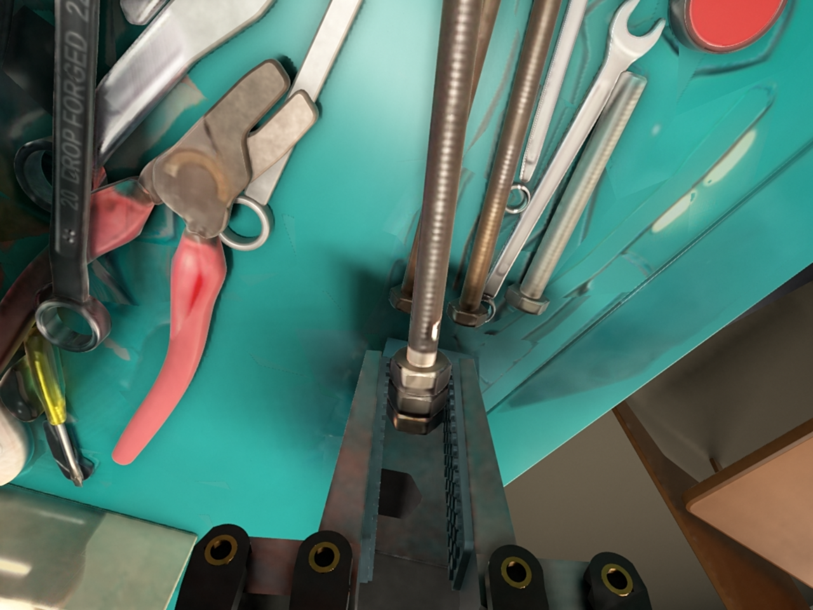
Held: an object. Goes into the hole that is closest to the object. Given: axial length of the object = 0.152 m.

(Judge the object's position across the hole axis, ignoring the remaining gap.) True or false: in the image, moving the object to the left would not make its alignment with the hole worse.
True
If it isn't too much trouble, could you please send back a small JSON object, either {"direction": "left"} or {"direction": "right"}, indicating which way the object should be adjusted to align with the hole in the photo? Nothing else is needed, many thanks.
{"direction": "left"}
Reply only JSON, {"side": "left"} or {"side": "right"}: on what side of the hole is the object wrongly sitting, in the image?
{"side": "right"}
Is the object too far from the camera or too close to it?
Too far from the camera, by 10.6 mm.
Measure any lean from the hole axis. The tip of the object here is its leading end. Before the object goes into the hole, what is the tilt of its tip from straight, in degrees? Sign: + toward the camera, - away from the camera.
+3°
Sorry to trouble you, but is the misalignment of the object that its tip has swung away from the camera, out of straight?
No
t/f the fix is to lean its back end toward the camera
true
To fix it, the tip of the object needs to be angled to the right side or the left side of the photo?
It needs to be angled to the left side.
